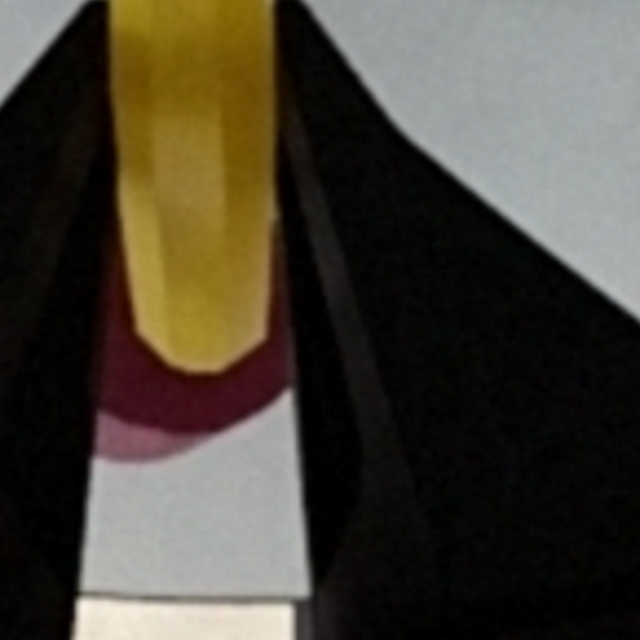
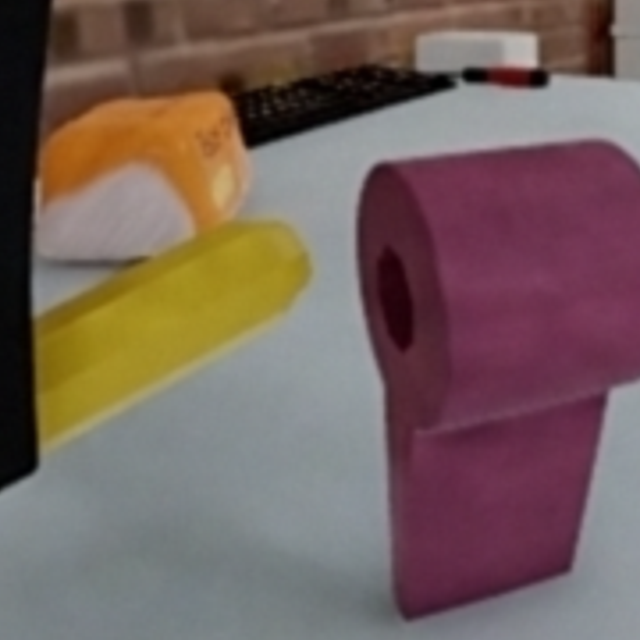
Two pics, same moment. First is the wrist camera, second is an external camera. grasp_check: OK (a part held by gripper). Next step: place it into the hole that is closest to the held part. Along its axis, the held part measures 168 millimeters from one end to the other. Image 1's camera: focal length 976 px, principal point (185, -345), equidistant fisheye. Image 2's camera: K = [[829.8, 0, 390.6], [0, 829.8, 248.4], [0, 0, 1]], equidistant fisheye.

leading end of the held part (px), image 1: (204, 339)
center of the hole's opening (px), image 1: (179, 299)
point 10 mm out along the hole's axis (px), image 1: (194, 283)
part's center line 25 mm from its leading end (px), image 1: (201, 255)
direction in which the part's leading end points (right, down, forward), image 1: [0.03, 0.93, 0.37]
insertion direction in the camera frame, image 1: [-0.24, 0.79, 0.56]
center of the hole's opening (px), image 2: (394, 299)
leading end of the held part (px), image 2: (294, 250)
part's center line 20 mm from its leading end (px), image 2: (192, 304)
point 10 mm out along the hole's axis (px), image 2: (341, 308)
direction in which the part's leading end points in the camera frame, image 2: [0.79, -0.43, 0.44]
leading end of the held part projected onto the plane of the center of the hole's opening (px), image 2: (392, 236)
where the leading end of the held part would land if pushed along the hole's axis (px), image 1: (177, 363)
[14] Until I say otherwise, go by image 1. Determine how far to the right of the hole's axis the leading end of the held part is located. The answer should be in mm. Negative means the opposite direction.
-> 0
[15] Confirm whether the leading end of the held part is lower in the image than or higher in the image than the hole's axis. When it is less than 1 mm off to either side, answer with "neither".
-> lower
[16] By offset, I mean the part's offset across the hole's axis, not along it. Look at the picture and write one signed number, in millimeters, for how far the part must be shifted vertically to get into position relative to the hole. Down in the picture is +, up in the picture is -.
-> -12 mm
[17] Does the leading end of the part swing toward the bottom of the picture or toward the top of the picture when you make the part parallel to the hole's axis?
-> up
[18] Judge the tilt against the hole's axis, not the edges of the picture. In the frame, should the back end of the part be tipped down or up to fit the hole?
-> down
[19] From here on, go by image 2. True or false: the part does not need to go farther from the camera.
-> False
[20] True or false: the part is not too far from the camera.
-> True
